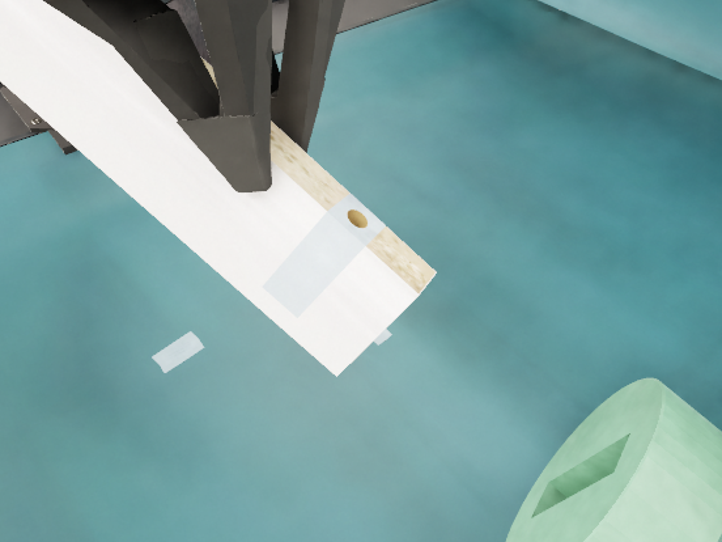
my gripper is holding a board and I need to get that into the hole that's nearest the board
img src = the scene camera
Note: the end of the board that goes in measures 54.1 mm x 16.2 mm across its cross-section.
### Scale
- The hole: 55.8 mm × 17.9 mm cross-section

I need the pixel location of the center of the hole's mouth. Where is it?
x=578, y=477
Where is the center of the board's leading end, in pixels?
x=385, y=326
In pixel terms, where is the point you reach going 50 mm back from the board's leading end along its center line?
x=280, y=231
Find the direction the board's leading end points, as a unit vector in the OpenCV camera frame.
[0.73, 0.68, 0.11]
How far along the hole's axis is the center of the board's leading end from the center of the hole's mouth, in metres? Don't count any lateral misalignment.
0.0896 m
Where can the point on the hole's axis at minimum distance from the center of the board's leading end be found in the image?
x=386, y=324
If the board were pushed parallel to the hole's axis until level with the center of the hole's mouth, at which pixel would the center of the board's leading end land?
x=576, y=478
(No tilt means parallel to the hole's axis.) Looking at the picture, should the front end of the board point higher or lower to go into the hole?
higher
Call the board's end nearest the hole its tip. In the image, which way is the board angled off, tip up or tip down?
Tip down
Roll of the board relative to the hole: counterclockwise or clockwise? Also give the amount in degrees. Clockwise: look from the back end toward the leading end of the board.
Counterclockwise, 13.7°
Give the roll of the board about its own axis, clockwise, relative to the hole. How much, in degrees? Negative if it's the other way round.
-13.7
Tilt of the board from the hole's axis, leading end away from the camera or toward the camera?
Away
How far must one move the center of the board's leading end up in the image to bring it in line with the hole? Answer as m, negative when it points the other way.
0.0005
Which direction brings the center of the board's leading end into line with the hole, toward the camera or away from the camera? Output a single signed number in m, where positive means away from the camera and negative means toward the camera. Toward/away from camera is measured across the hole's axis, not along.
-0.0016
